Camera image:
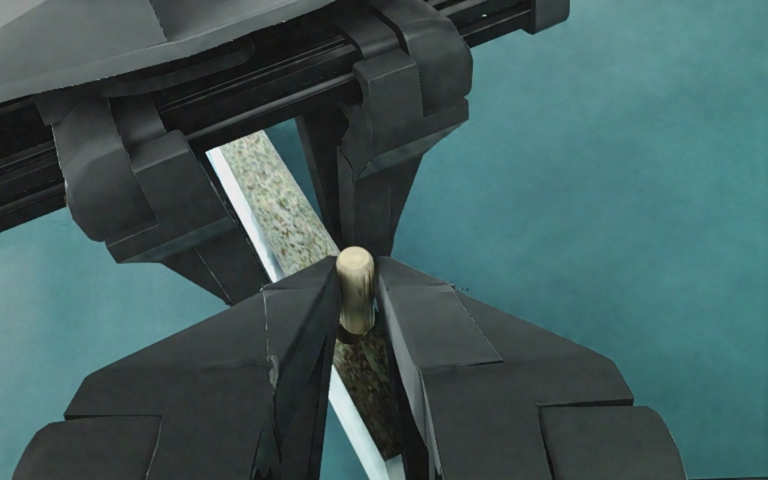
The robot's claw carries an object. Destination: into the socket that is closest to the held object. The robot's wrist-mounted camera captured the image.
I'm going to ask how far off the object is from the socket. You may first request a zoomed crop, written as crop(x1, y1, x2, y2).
crop(270, 250, 410, 390)
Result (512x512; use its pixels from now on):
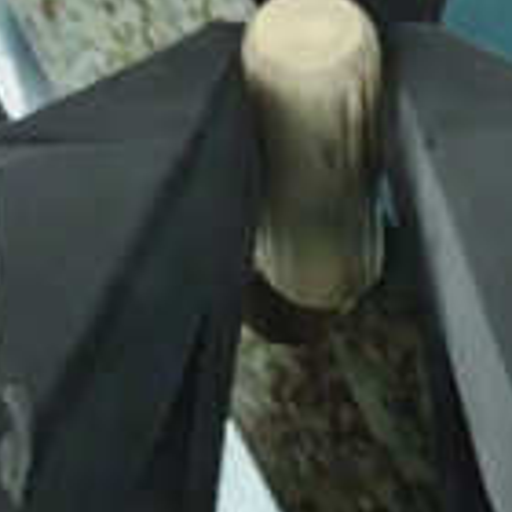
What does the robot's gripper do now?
Tilt the object's top 6.9° left and 6.4° farther from the camera, pivoting on its bottom. Move the object 2 mm left. Then slide it straight in.
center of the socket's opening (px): [300, 293]
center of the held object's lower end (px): [322, 270]
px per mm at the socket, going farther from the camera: 11.8
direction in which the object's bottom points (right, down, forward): [0.00, 0.66, 0.75]
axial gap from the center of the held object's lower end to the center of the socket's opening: 1 mm
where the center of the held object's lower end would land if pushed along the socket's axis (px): [325, 284]
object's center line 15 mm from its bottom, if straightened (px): [280, 114]
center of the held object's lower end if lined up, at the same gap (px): [296, 279]
